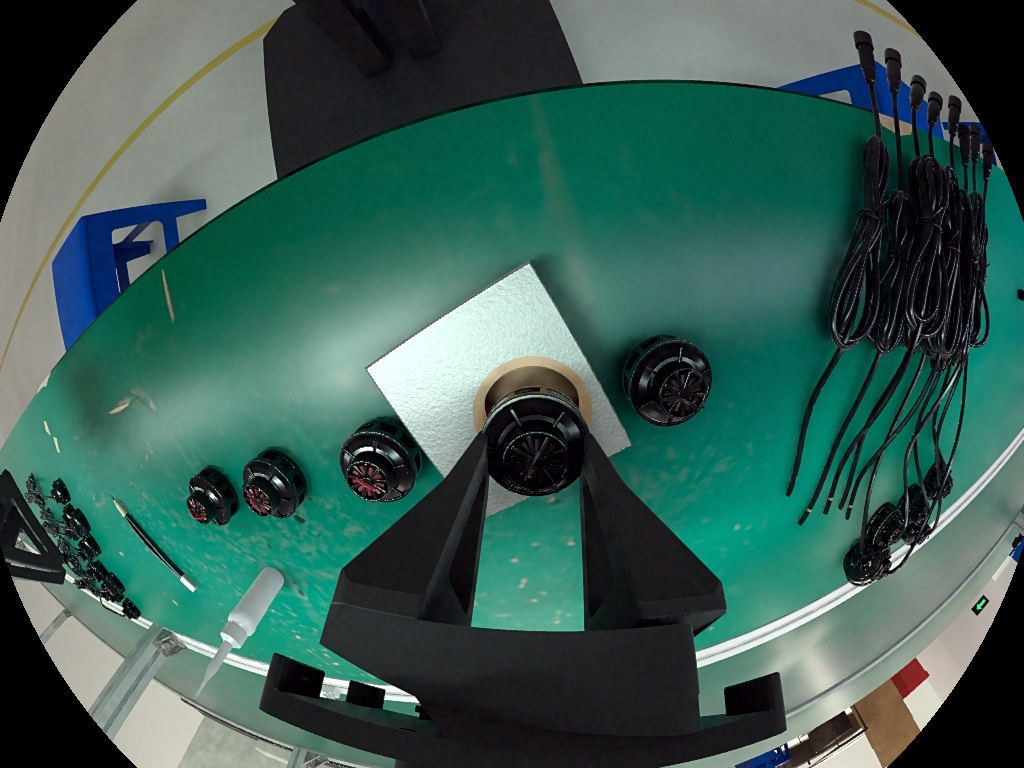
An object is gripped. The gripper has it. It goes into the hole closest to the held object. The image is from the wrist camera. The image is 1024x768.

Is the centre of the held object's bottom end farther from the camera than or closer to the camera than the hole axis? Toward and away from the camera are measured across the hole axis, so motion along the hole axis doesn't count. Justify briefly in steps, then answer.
Leading end at [534, 434], hole at [532, 414]
Gap along the axis ≈ 4.6 mm
Pushed straight in, it lands at [534, 429]
Its miss has a component of 14.4 px farther from the camera
Scale that way ≈ 2.34 px/mm
Offset = 14.4 / 2.34 = 6.2 mm
Answer: farther

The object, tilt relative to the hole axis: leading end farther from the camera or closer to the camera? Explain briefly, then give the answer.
Leading end at [534, 434]
30 mm back along its center line: [536, 468]
If it were straight, that would be at [537, 475]
The difference has a component of 7.2 px closer to the camera
At about 2.76 px/mm, that's 7.2 / 2.76 = 2.6 mm
Its tail end leans asin(2.6 / 30) = 5° that way, so its leading end points farther from the camera
Answer: farther

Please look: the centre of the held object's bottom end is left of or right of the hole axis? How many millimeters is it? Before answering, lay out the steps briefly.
Leading end at [534, 434], hole at [532, 414]
Gap along the axis ≈ 4.6 mm
Pushed straight in, it lands at [534, 429]
Its miss has a component of 0.8 px right
Scale that way ≈ 2.56 px/mm
Offset = 0.8 / 2.56 = 0.3 mm
Answer: right, 0.3 mm
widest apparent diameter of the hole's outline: 101 px
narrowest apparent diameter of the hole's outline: 93 px
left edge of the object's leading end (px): [485, 437]
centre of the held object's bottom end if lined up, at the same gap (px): [533, 419]
